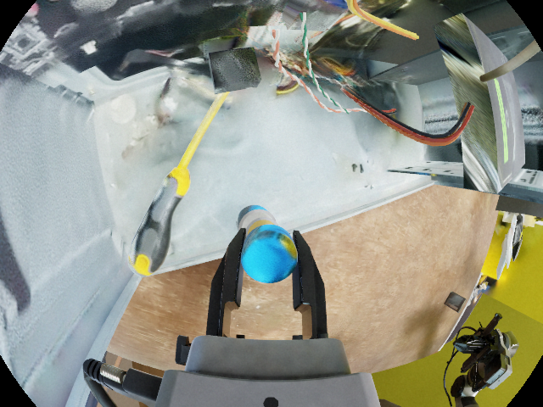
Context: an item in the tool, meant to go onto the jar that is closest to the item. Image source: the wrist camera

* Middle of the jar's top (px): (262, 234)
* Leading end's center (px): (268, 248)
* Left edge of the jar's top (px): (244, 236)
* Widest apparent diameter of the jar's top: 36 px
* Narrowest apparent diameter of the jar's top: 33 px
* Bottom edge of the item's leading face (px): (269, 270)
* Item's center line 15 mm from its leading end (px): (269, 257)
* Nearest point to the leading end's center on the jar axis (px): (269, 244)
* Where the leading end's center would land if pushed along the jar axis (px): (262, 238)
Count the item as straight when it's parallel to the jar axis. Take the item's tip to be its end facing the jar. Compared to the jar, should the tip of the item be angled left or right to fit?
Left.
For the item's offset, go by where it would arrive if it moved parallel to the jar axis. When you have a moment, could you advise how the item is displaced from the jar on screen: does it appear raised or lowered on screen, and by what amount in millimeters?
Lowered, 2.9 mm
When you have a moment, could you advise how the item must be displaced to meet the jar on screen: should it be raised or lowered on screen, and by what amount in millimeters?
Raised, 2.9 mm
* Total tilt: 14°
